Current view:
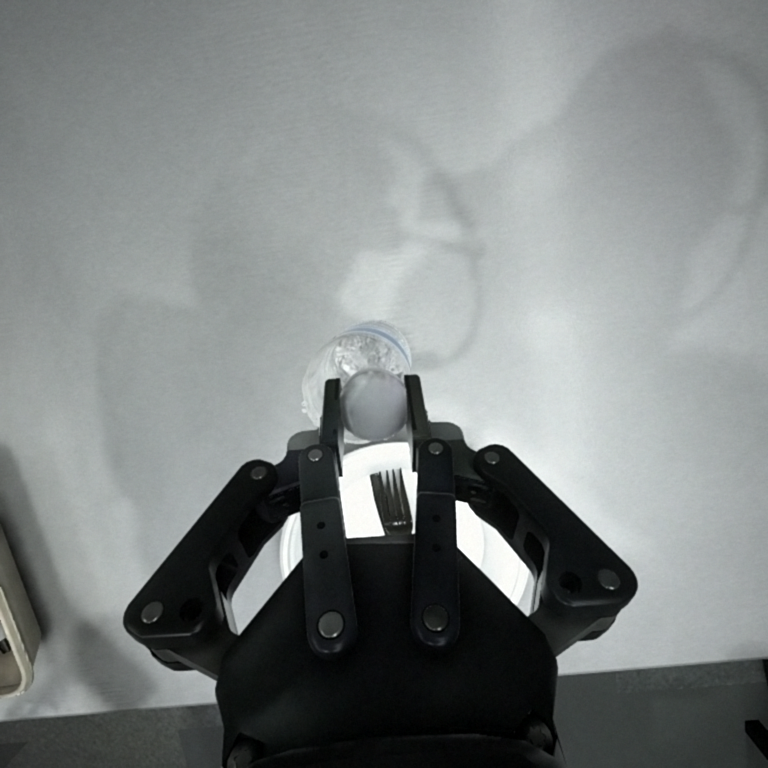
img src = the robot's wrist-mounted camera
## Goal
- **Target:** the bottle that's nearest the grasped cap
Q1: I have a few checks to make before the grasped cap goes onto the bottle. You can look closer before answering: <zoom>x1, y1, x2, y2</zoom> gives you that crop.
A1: <zoom>280, 280, 450, 450</zoom>
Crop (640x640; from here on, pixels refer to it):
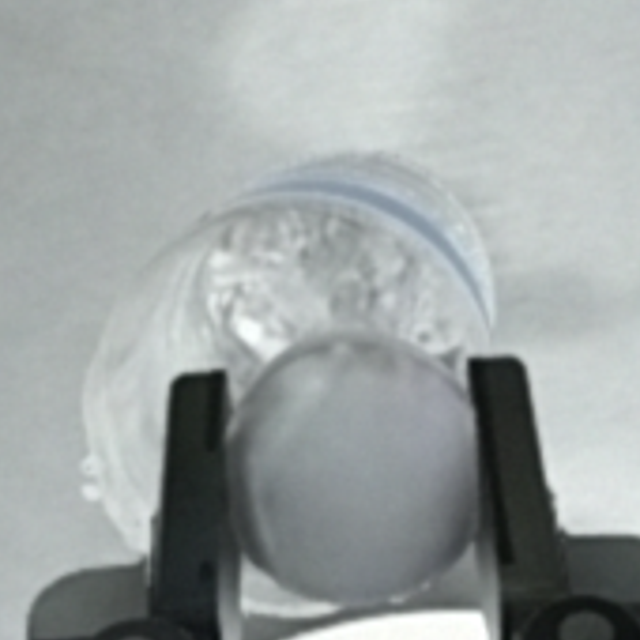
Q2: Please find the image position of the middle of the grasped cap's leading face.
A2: (354, 455)
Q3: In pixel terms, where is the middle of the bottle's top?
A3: (247, 495)
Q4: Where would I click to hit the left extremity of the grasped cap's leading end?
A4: (225, 455)
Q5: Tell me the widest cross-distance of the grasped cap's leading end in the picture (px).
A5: 258
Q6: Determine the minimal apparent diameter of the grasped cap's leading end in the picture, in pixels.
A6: 250
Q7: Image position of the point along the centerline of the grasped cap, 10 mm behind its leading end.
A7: (354, 475)
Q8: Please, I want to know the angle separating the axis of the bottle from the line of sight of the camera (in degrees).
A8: 16
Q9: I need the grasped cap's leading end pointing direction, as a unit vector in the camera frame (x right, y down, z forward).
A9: [-0.02, -0.18, 0.98]
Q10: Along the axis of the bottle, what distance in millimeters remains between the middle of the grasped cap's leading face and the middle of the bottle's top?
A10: 7.4 mm
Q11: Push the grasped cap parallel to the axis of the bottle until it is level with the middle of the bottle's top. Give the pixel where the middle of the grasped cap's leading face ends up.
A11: (358, 440)
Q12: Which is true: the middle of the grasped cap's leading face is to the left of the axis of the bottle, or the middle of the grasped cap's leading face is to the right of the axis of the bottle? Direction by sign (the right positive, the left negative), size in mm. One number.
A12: 13.4
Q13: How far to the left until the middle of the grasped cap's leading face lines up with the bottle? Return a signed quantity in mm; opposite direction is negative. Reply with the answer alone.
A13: 13.4
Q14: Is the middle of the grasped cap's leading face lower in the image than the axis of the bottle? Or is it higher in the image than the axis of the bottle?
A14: Higher
